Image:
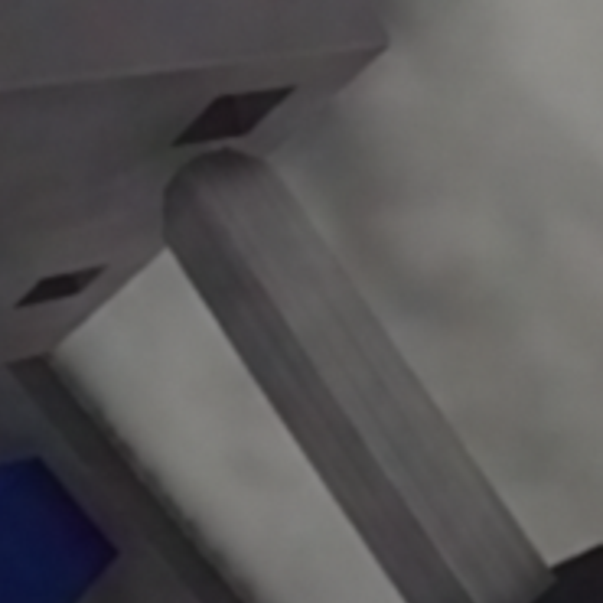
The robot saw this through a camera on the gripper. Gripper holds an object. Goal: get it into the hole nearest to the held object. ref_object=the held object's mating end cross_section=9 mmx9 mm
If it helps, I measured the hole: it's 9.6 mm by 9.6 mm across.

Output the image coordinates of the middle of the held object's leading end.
(193, 165)
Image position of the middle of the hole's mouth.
(232, 116)
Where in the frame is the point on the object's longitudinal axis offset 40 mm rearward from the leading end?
(436, 527)
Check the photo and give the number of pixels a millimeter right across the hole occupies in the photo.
10.6
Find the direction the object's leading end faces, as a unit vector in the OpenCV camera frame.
[-0.55, -0.79, 0.28]
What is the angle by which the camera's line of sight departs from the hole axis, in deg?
71°
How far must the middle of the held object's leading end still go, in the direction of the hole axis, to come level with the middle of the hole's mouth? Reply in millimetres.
3 mm
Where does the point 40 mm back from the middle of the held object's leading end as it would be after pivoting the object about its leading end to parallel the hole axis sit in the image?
(370, 565)
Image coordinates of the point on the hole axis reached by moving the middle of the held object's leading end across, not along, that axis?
(245, 143)
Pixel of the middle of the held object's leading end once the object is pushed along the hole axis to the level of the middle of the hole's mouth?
(181, 138)
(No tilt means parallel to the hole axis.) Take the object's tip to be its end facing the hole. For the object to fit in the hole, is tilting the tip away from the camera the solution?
Yes
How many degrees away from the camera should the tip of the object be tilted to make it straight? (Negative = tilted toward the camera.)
2°
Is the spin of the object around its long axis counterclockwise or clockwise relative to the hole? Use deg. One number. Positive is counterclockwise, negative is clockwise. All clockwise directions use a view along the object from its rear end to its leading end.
4
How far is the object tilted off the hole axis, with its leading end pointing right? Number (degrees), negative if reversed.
-10
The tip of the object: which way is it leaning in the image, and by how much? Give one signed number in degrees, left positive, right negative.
10°
